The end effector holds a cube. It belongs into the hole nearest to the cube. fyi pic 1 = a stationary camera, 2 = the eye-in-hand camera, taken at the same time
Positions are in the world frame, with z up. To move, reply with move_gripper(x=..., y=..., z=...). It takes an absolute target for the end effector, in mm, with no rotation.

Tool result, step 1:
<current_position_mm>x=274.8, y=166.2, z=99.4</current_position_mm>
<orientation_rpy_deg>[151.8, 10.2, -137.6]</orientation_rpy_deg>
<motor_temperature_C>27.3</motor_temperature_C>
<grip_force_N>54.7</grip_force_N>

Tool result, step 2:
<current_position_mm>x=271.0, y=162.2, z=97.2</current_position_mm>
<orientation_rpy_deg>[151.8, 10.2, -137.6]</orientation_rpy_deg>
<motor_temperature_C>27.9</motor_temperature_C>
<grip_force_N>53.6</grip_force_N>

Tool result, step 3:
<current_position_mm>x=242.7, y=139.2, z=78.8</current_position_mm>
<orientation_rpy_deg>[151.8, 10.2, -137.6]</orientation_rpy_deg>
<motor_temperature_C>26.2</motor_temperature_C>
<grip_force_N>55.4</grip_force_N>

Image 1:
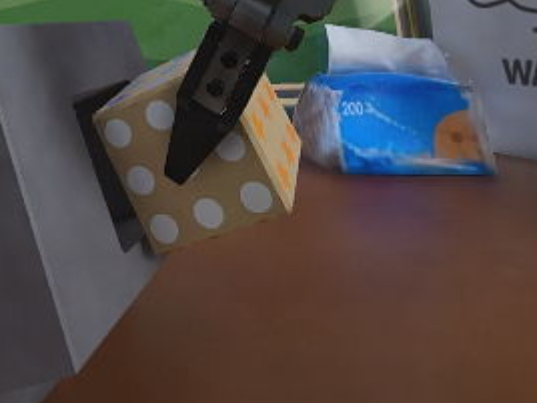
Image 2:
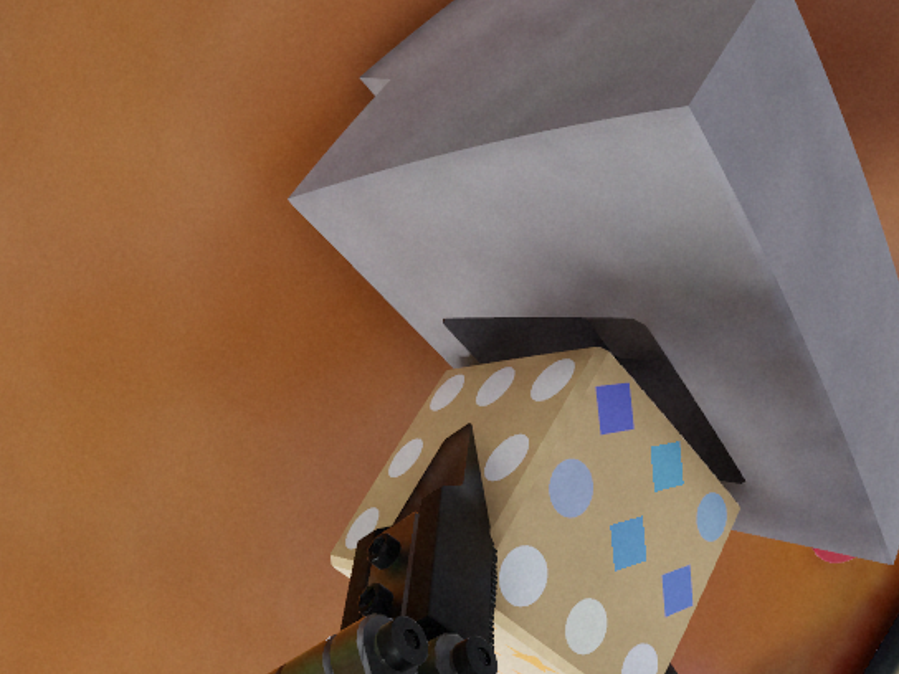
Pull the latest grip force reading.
55.4 N
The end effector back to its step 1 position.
move_gripper(x=274.8, y=166.2, z=99.4)
